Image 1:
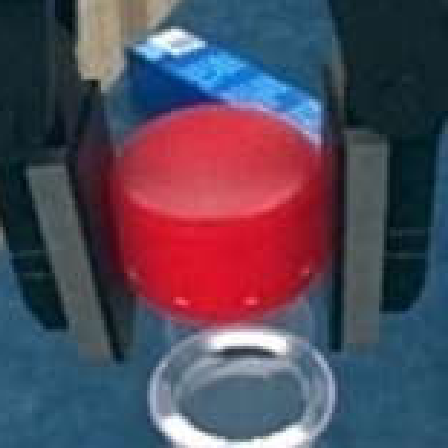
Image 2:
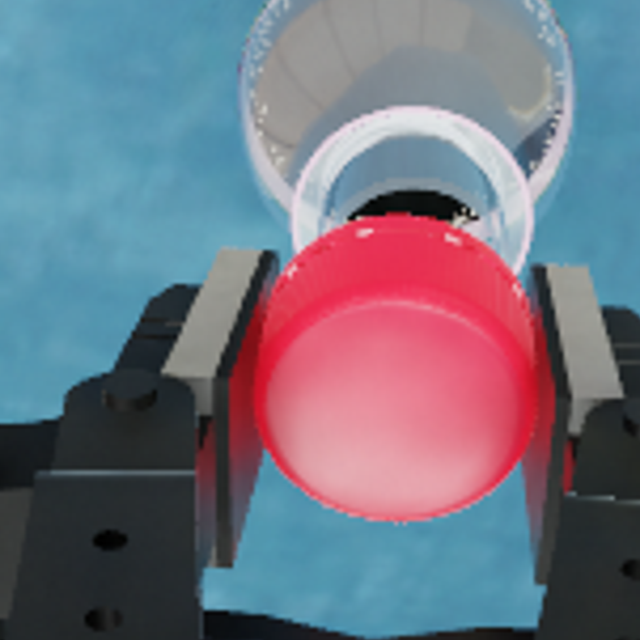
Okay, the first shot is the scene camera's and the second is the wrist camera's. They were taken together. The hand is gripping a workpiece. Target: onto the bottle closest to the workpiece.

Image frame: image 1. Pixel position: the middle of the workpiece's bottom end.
x=223, y=248

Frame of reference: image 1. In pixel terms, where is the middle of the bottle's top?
x=239, y=320

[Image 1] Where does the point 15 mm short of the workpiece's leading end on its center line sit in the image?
x=216, y=169

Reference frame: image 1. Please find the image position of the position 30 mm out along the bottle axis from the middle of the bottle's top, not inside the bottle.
x=232, y=166

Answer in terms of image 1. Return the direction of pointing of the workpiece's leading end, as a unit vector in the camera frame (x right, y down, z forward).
[0.07, 0.64, 0.77]

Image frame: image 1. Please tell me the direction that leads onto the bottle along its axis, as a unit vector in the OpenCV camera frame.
[0.05, 0.69, 0.72]

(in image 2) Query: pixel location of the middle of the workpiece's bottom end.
x=398, y=336

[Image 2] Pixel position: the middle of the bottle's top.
x=414, y=270

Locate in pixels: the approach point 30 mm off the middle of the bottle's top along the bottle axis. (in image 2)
x=417, y=379

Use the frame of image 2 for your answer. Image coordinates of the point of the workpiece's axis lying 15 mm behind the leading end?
x=395, y=406

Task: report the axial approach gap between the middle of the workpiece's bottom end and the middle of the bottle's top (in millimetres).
16.4 mm

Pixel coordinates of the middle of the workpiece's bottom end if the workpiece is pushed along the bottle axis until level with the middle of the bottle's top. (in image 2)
x=398, y=280

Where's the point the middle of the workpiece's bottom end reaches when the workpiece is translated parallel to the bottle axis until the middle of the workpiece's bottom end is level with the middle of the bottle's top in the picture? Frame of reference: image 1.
x=228, y=327

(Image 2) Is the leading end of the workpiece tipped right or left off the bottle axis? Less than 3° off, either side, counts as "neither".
neither

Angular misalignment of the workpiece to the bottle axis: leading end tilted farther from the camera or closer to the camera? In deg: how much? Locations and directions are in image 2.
Closer, 4.2°

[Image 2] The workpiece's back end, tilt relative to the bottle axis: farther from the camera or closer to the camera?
Farther

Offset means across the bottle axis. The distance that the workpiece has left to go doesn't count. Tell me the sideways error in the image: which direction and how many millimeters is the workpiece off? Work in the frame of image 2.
Left, 2.0 mm

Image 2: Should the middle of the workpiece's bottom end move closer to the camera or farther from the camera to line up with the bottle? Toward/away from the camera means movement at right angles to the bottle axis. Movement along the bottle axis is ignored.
Closer

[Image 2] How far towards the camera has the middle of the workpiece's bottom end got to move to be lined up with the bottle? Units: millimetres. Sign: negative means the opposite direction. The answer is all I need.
1.4
